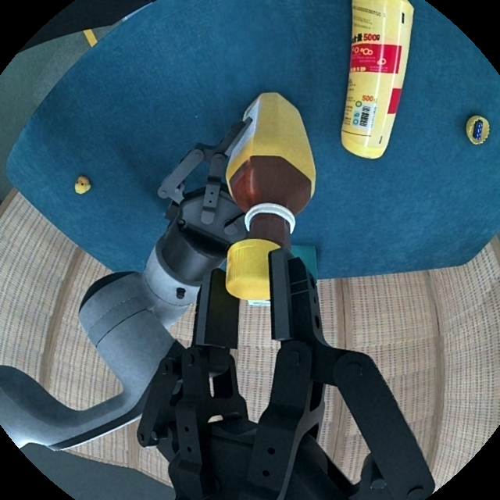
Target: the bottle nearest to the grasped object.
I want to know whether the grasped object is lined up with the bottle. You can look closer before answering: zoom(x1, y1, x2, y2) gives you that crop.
zoom(220, 210, 320, 310)
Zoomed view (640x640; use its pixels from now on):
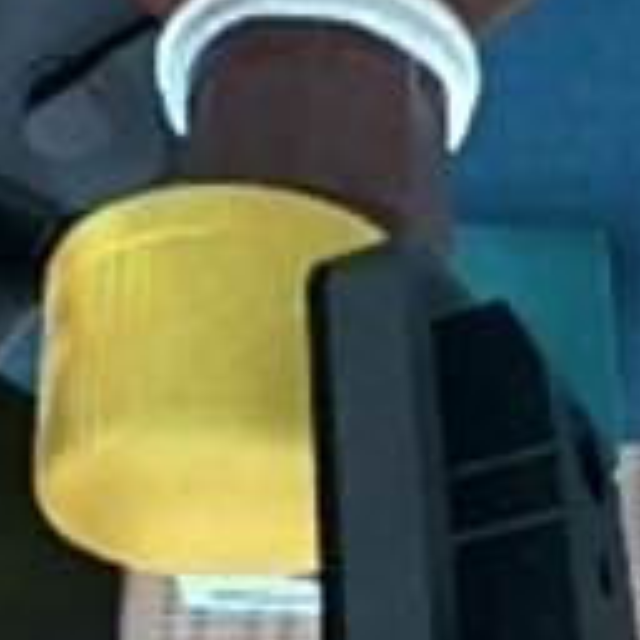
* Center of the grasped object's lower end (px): [233, 289]
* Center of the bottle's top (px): [309, 258]
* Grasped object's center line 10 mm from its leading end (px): [234, 399]
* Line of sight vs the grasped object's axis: 57.6°
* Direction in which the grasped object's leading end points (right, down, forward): [0.01, -0.83, 0.56]
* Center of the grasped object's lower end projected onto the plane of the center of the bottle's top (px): [239, 218]

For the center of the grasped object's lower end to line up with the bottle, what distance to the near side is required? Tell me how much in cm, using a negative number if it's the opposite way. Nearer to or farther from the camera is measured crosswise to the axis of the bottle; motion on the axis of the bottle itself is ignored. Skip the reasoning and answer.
-0.55

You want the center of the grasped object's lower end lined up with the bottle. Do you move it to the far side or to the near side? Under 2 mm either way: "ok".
Far side

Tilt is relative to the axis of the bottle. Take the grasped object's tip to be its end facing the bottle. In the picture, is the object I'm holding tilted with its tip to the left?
Yes

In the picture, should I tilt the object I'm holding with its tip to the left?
No

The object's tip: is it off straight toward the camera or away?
Away, by 1.6°.
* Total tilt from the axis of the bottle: 5.2°
